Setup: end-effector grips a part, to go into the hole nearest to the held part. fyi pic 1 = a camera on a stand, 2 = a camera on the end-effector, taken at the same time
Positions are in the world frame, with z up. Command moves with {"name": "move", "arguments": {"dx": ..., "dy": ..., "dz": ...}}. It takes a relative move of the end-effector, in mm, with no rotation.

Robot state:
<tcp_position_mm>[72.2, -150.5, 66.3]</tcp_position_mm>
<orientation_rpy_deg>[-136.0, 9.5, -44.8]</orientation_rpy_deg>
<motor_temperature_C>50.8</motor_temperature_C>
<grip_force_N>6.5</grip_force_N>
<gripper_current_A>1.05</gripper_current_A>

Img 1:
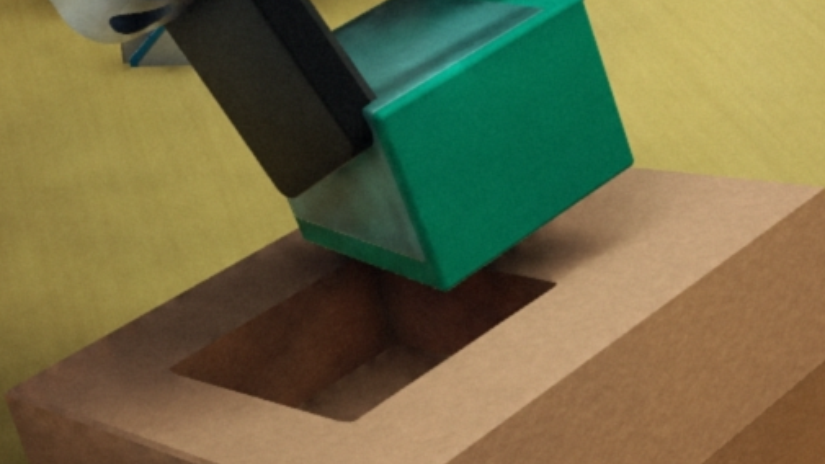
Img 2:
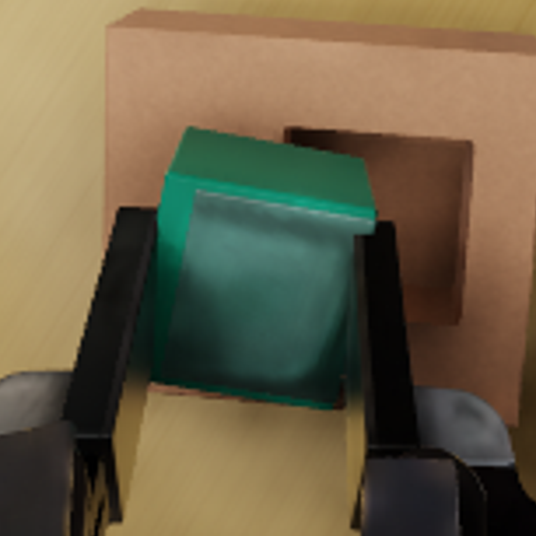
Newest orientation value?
[-136.0, 9.5, -44.8]
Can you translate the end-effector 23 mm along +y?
{"name": "move", "arguments": {"dx": 0.0, "dy": 23.0, "dz": 0.0}}
